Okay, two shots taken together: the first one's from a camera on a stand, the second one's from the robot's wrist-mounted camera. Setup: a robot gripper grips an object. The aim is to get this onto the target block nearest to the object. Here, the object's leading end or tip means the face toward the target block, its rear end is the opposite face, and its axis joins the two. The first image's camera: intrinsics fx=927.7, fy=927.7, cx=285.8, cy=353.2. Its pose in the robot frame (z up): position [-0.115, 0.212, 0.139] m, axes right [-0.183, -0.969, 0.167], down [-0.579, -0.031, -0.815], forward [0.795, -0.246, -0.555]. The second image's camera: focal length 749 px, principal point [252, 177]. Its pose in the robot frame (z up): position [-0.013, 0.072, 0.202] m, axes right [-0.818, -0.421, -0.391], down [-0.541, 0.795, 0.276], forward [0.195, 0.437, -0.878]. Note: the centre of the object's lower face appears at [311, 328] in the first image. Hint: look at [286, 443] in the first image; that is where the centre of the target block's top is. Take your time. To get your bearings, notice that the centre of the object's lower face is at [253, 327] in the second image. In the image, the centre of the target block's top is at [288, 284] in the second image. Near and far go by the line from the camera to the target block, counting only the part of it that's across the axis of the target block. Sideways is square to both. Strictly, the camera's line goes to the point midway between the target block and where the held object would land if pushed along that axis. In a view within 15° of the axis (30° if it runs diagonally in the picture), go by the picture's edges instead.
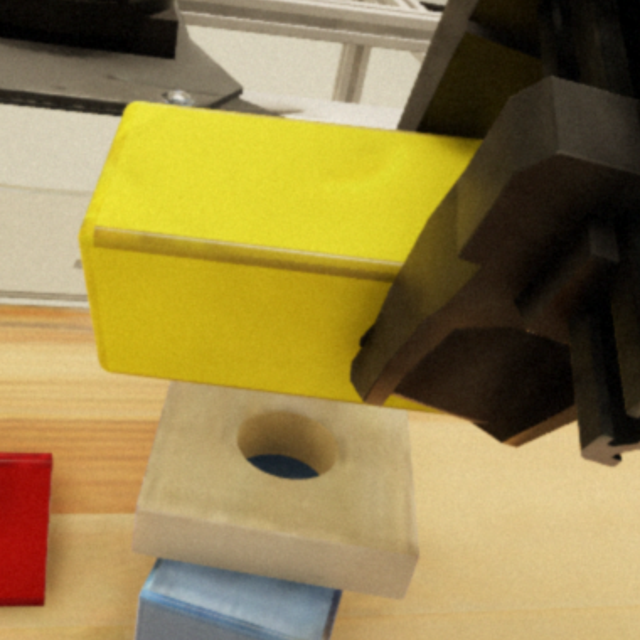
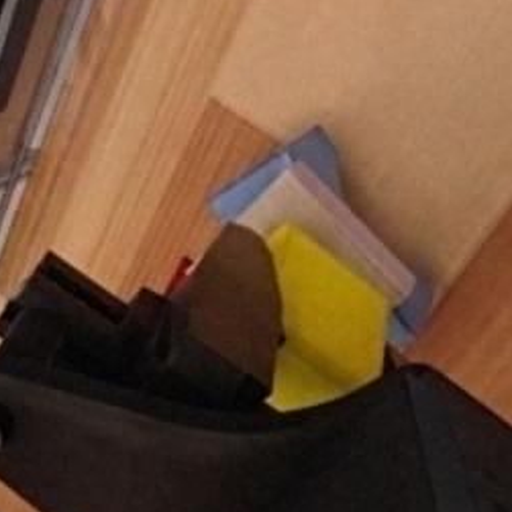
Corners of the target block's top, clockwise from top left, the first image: [176, 351], [408, 391], [422, 557], [131, 508]
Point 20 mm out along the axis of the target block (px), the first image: [307, 346]
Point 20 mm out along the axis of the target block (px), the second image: [258, 318]
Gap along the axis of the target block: 23.7 mm
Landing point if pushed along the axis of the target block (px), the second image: [289, 285]
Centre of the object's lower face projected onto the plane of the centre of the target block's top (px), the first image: [286, 444]
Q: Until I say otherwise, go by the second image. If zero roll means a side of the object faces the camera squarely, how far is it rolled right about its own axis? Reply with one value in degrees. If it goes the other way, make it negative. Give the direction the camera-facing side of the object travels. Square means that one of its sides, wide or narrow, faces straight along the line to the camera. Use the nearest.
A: 26
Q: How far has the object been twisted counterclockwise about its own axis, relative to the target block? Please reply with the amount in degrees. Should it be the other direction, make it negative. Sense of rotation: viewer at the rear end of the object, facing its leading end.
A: -1
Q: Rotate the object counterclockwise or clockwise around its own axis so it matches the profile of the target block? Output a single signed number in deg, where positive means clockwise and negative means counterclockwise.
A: -1
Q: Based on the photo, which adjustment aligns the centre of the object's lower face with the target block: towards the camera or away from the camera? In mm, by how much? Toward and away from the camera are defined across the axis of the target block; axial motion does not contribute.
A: Towards, 0.1 mm
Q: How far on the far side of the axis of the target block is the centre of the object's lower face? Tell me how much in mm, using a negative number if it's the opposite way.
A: 0.1
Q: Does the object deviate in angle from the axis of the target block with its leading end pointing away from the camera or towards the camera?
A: Towards
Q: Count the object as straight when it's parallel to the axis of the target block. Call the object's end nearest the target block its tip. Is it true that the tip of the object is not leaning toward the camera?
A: No
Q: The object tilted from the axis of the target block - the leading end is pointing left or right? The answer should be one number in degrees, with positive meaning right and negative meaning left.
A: -17
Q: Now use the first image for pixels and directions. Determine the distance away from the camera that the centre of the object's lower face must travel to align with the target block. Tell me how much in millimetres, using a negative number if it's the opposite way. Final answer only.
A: 0.3
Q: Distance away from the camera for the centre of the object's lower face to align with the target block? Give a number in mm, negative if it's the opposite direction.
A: 0.3
